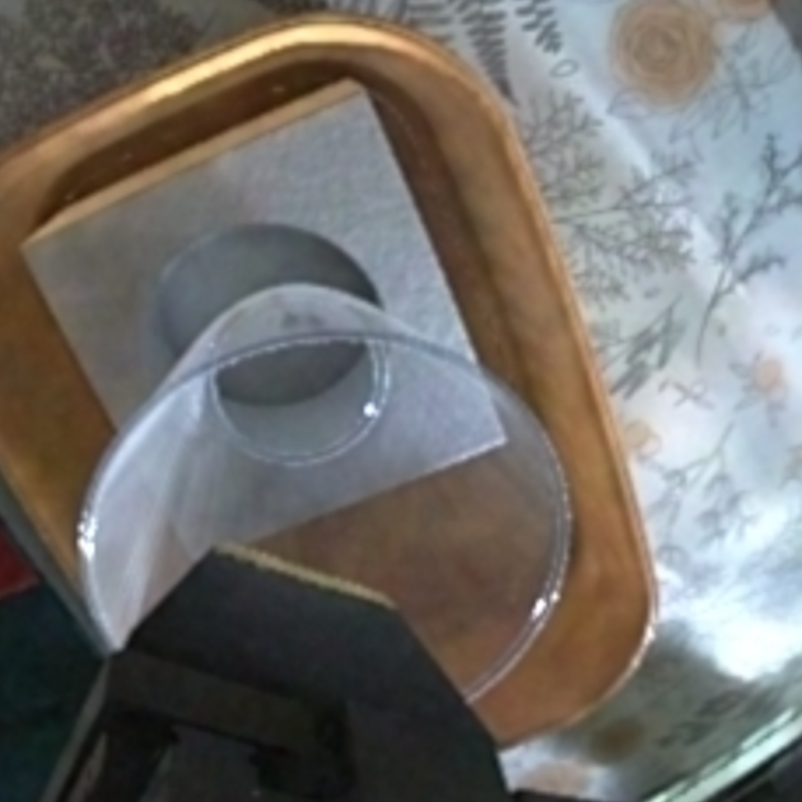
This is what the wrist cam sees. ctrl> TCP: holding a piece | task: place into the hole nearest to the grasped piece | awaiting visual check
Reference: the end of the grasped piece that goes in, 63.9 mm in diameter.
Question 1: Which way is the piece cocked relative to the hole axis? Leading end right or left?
Left

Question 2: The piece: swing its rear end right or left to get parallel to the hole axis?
Left

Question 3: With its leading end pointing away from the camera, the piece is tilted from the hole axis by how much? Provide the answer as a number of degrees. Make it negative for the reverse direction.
3

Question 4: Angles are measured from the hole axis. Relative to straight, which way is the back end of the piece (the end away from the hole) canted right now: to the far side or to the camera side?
Camera side

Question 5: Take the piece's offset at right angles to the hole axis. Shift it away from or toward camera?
Toward

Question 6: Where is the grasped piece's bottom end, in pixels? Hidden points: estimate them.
(295, 377)

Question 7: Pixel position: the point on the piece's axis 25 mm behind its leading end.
(301, 412)

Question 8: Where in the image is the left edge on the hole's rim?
(139, 342)

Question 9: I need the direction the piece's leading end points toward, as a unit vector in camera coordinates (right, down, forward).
[-0.01, -0.26, 0.97]

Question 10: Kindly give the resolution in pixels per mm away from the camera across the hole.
3.5

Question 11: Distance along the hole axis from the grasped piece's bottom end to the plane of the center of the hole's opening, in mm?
Can't tell exactly from this far: about 0 to 12 mm. A closer look would help.

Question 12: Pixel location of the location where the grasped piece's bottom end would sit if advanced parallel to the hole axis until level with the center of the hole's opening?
(295, 371)

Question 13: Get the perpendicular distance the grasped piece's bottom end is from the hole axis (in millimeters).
11.0 mm
